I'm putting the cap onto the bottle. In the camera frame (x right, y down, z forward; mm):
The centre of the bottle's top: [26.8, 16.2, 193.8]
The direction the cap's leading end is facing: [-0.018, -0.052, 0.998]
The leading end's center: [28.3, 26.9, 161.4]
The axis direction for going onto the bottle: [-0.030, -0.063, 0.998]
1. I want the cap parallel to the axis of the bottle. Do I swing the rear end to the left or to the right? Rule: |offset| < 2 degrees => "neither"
neither

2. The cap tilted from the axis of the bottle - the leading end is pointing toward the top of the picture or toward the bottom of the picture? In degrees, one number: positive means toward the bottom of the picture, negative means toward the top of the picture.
0.6

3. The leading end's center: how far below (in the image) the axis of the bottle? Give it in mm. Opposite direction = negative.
8.6

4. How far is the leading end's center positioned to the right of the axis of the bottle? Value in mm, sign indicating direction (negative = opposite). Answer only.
0.4
